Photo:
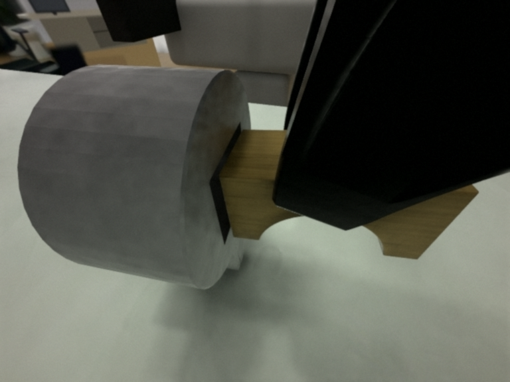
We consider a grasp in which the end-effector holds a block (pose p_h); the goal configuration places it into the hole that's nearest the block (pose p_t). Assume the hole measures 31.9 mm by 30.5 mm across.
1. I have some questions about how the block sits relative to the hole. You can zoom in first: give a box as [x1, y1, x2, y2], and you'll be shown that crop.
[140, 90, 370, 320]
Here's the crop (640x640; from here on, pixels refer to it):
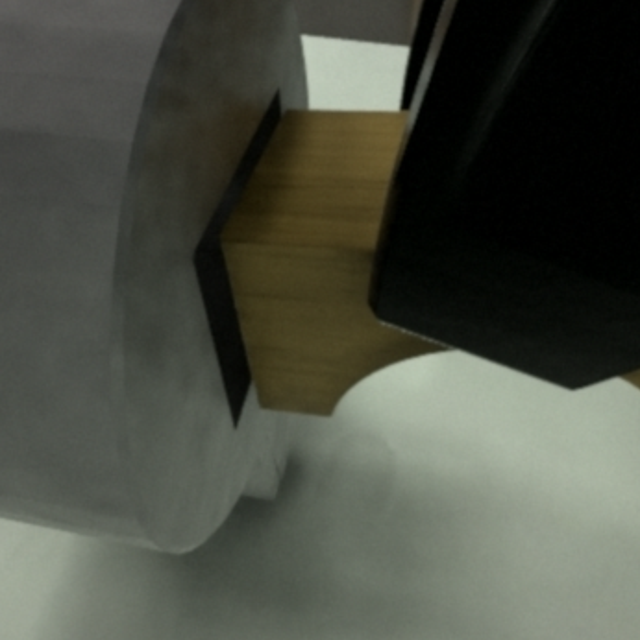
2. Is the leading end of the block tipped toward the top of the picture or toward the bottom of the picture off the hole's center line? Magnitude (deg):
3° down
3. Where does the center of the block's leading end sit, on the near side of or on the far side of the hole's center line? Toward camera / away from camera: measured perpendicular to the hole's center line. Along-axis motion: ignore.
Far side
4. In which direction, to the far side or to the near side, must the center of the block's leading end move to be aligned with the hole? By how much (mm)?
2.8 mm to the near side
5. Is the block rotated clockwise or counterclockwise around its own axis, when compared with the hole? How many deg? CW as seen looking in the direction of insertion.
4° clockwise
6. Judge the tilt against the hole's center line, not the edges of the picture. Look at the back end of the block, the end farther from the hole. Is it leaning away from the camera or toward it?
Toward it
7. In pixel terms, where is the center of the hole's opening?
x=257, y=258
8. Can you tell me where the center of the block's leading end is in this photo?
x=273, y=256
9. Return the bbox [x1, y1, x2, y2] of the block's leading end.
[217, 107, 304, 411]
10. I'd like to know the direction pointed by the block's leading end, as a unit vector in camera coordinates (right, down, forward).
[-0.98, -0.08, 0.18]
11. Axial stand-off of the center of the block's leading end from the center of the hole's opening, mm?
1.3 mm
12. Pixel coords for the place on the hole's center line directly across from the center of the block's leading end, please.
x=267, y=259
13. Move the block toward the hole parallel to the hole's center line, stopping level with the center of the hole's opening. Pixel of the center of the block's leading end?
x=263, y=254
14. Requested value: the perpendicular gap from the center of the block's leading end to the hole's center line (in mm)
2.8
